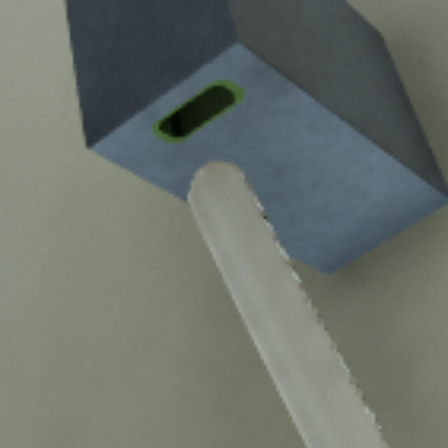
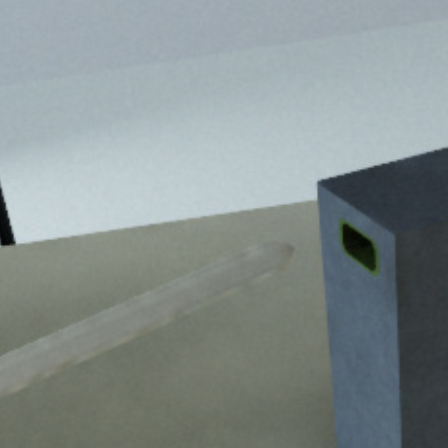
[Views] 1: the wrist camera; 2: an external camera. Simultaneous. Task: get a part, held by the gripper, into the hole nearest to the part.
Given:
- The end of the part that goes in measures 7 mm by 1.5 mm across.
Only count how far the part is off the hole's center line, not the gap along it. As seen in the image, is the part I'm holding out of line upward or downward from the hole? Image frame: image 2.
upward
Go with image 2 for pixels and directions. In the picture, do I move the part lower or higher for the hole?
Move it lower in the picture.
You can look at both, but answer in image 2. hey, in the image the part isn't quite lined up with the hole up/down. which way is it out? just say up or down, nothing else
up
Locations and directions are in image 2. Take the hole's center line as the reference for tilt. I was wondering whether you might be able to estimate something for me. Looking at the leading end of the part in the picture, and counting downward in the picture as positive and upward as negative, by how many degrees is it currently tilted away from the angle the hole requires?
-7.8°
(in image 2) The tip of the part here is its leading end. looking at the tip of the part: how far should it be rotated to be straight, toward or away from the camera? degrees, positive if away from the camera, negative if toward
-5.0°
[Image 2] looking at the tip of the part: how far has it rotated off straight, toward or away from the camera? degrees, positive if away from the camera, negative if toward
+5.0°
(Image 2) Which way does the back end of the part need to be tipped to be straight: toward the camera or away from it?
The back end needs to be tipped away from the camera.
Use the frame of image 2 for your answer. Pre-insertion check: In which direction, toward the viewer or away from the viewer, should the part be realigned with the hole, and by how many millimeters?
Away from the viewer, 2.4 mm
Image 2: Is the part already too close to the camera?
Yes
